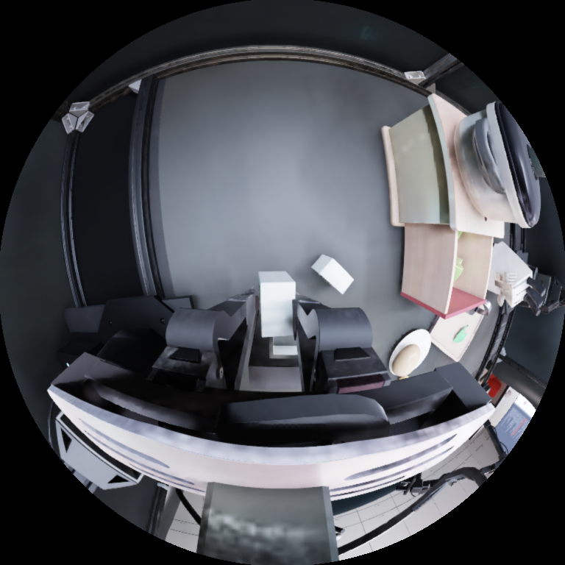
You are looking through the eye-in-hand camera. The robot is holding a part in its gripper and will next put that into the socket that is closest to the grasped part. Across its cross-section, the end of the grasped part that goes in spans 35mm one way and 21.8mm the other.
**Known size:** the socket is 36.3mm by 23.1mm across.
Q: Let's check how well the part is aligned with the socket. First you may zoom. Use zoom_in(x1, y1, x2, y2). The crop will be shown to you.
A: zoom_in(210, 250, 340, 380)
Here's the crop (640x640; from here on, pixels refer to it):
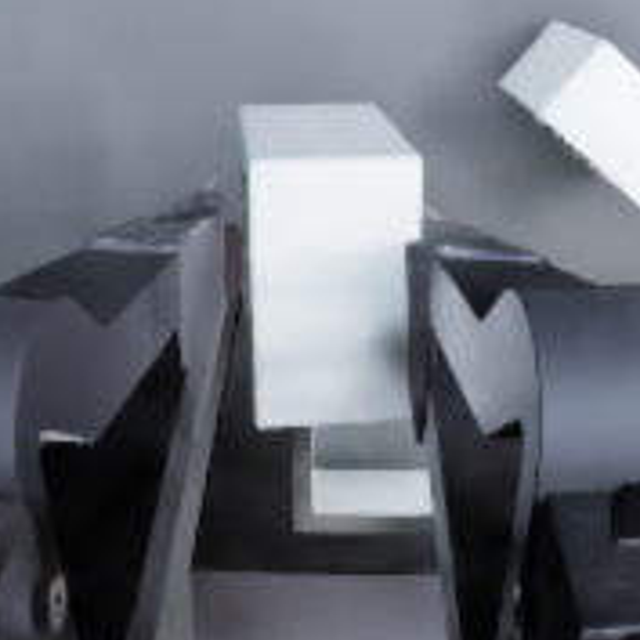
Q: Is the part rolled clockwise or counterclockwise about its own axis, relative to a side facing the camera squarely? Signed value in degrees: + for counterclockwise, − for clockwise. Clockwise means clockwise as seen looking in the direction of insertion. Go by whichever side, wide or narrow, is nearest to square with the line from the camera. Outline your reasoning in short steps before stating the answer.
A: Across its leading end, its midline runs from (249, 372) to (389, 365)
Square to the camera, that would run from (249, 368) to (390, 368)
So it's rolled about 7° counterclockwise
=> 7
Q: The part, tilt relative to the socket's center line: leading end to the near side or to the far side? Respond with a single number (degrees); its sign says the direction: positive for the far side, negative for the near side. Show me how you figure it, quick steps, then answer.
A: If it were straight, the part would be seen about 63° from end-on
It's seen about 63° from end-on
Its back end leans 63 - 63 = 0°
=> 0
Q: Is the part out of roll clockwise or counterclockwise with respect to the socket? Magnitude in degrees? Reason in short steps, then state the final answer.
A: Across its leading end, its midline runs from (249, 372) to (389, 365)
Matched to the socket, that would run from (249, 368) to (390, 368)
So it's rolled about 7° counterclockwise
=> 7 degrees counterclockwise
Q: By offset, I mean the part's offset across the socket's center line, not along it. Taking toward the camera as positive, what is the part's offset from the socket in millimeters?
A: 2.4 mm
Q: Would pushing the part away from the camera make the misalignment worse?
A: No
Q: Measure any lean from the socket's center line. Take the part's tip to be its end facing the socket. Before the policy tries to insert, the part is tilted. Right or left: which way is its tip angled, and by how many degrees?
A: Right, 2 degrees
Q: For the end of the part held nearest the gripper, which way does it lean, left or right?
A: left
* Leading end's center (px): (319, 369)
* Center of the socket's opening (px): (385, 447)
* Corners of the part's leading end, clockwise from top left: (243, 324), (369, 318), (413, 422), (256, 432)
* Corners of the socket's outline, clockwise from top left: (311, 391), (445, 393), (476, 514), (310, 514)
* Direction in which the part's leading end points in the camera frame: [-0.01, 0.97, 0.25]
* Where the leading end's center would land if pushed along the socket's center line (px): (317, 452)
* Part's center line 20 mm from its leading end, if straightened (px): (323, 241)
